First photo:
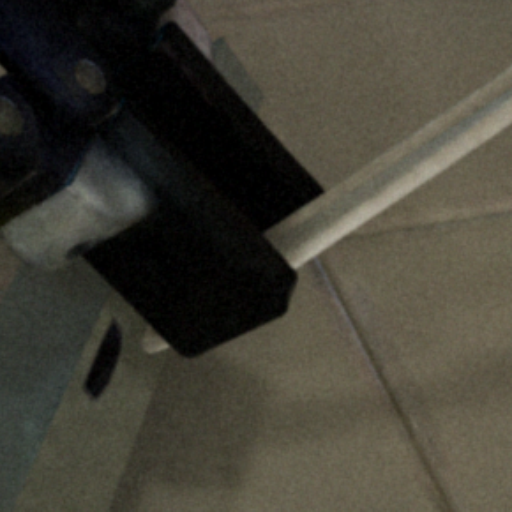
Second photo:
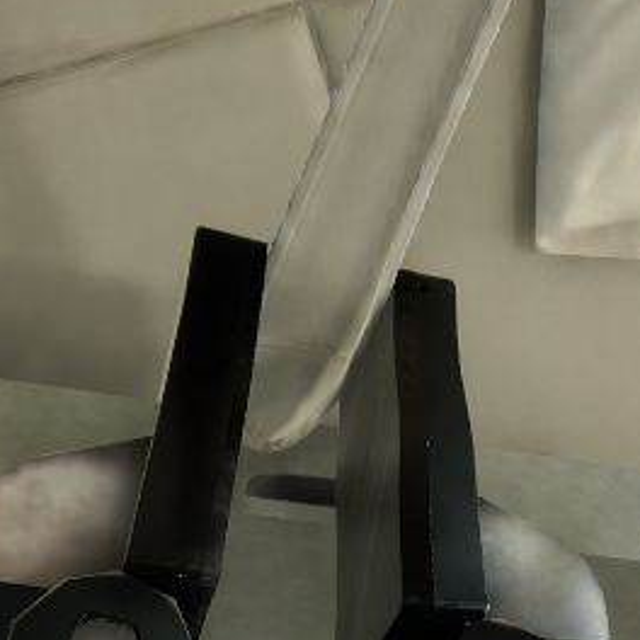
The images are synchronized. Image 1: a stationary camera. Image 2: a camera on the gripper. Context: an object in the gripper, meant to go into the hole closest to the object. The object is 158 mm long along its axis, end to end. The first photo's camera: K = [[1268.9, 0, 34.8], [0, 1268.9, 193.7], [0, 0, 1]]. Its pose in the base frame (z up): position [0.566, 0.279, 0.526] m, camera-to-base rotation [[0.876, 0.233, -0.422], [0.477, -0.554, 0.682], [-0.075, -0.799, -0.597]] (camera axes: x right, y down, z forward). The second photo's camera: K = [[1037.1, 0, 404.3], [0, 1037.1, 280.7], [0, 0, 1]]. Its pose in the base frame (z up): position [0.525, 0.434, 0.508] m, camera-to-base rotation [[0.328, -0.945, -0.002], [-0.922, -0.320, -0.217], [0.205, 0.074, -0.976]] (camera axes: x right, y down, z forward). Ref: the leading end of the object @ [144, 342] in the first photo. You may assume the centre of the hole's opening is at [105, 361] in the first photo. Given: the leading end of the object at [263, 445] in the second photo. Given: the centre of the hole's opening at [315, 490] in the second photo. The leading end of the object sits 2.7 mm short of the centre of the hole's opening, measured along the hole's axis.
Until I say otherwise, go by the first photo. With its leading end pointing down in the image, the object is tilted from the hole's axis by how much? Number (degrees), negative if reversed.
+11.8
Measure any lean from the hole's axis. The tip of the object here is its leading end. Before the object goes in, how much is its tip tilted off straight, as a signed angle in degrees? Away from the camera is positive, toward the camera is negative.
+8.1°
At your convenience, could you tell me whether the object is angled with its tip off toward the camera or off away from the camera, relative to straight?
Away
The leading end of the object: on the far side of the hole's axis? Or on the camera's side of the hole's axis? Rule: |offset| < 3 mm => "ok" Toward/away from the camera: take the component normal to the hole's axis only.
Far side
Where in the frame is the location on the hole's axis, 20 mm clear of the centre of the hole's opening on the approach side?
[206, 328]
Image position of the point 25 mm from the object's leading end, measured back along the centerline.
[245, 273]
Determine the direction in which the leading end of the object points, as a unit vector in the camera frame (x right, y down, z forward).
[-0.55, 0.50, 0.67]
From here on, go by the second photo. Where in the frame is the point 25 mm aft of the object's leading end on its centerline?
[307, 334]
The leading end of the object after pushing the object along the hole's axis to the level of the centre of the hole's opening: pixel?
[259, 460]
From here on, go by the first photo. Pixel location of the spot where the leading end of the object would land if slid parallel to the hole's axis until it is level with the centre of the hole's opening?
[131, 347]
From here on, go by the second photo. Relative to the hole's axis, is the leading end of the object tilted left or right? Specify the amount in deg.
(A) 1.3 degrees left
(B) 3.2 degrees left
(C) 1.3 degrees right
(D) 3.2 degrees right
B
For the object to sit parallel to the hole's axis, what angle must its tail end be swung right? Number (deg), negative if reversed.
-3.2
